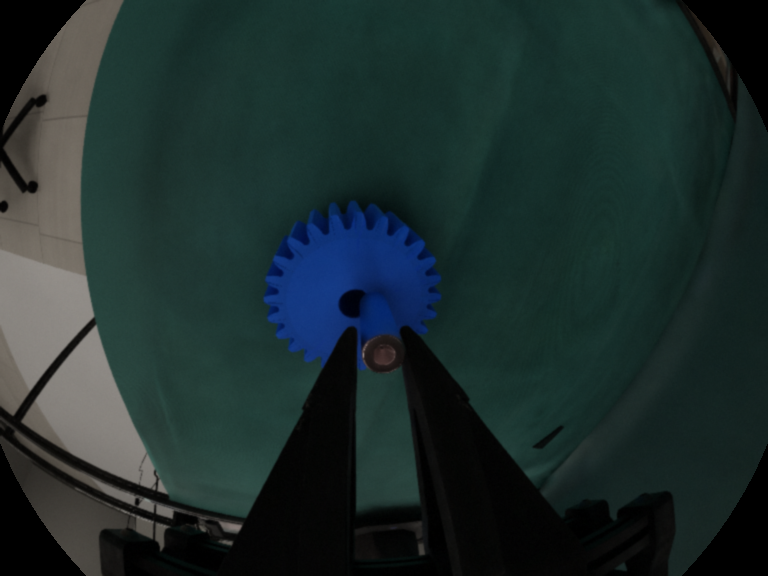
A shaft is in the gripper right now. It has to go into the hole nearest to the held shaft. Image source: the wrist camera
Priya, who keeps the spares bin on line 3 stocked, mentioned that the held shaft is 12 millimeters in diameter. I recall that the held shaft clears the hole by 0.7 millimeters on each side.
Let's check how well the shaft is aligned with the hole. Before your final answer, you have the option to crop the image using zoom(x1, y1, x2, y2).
zoom(300, 270, 460, 430)
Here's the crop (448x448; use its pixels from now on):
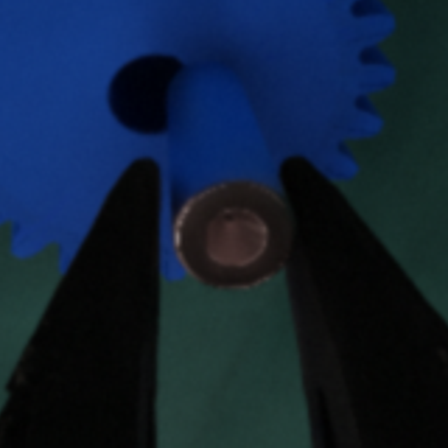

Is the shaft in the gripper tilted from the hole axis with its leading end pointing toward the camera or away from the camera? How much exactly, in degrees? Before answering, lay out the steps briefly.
If it were straight, the shaft would be seen about 31° from end-on
It's seen about 16° from end-on
Its back end leans 31 - 16 = 15° toward the camera, so its leading end points away from the camera
Answer: Away, 15°

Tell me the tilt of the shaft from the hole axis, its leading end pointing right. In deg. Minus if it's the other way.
2

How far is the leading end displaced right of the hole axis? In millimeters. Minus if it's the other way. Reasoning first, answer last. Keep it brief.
Leading end at (205, 97), hole at (154, 95)
Gap along the axis ≈ 3.4 mm
Pushed straight in, it lands at (201, 86)
Its miss has a component of 48.3 px right
Scale that way ≈ 6.33 px/mm
Offset = 48.3 / 6.33 = 7.6 mm
Answer: 7.6
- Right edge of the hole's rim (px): (196, 84)
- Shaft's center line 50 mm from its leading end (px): (235, 238)
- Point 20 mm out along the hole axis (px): (169, 167)
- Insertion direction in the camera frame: [-0.19, -0.44, 0.88]
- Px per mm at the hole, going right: 6.3
